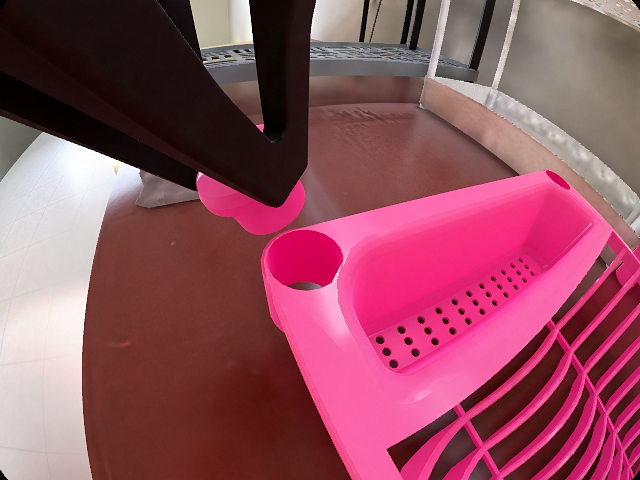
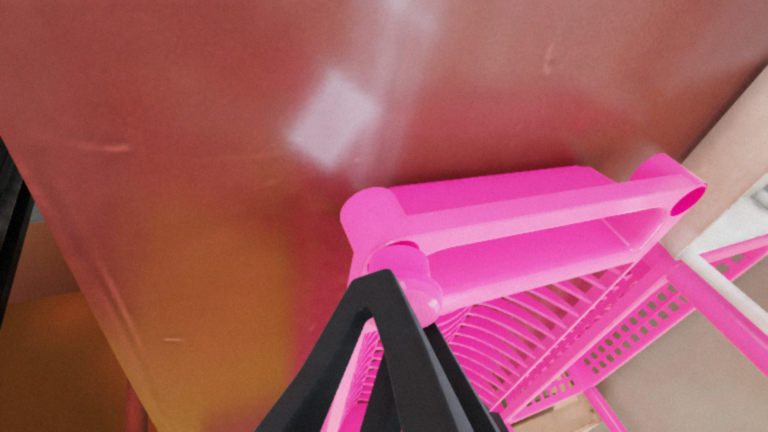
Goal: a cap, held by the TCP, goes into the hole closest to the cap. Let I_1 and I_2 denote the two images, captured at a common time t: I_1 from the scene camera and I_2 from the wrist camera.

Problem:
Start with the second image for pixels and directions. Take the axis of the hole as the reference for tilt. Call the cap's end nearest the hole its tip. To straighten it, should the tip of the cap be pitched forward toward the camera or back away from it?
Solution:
The tip should be pitched forward toward the camera.

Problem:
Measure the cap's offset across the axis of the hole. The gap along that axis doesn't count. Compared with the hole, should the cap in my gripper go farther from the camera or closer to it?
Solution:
It should go farther from the camera.

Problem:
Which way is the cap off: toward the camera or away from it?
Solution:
Toward the camera, 15.1 mm.

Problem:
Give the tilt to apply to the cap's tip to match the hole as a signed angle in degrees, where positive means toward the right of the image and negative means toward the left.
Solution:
-20.1°
